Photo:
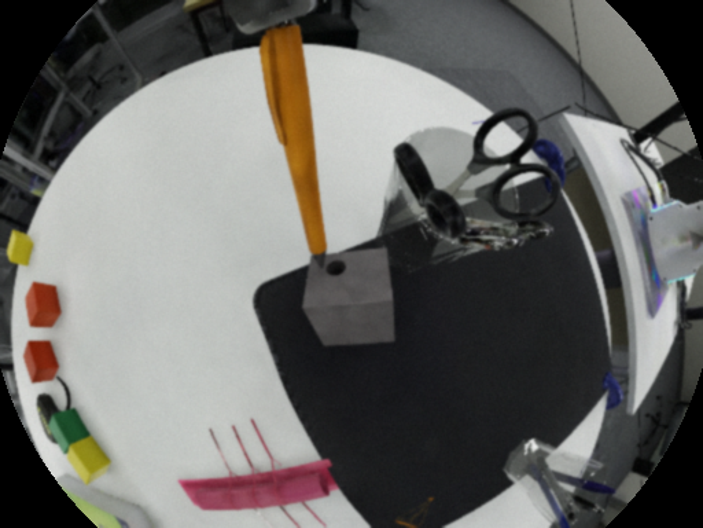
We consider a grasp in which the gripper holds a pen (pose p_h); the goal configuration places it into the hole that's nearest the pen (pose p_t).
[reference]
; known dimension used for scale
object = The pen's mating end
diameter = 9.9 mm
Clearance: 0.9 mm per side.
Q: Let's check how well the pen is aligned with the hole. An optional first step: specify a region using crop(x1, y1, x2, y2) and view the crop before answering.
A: crop(260, 170, 400, 310)
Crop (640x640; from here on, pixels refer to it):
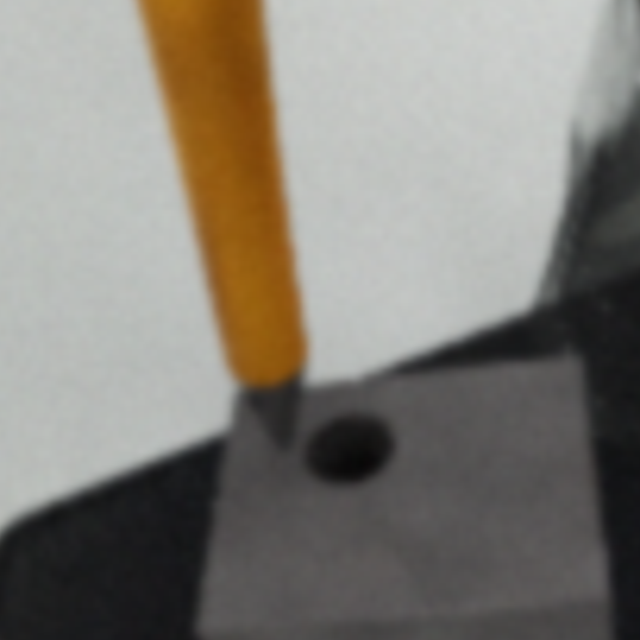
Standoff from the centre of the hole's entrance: 0.04 cm
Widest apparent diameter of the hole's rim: 93 px
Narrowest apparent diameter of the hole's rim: 67 px
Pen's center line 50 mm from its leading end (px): [224, 141]
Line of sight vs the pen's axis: 35.4 degrees
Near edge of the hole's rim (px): [361, 481]
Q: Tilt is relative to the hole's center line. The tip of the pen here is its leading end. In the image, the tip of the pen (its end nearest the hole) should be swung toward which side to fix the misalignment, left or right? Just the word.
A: right
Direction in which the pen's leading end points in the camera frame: [0.02, 0.58, 0.82]
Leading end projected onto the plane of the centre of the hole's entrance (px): [284, 445]
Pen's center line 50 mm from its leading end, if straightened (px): [169, 104]
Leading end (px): [284, 443]
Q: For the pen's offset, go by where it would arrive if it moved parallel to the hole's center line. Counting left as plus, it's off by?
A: 7.7 mm
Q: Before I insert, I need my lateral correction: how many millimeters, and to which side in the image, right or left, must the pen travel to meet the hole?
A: 7.7 mm, right
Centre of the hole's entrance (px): [349, 448]
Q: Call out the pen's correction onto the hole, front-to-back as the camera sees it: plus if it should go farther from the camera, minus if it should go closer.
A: -4.2 mm
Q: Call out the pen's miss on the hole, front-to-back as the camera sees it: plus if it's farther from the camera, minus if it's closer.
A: +4.2 mm
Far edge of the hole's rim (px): [338, 417]
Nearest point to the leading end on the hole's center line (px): [348, 446]
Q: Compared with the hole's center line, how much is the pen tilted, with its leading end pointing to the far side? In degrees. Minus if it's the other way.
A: 10.3
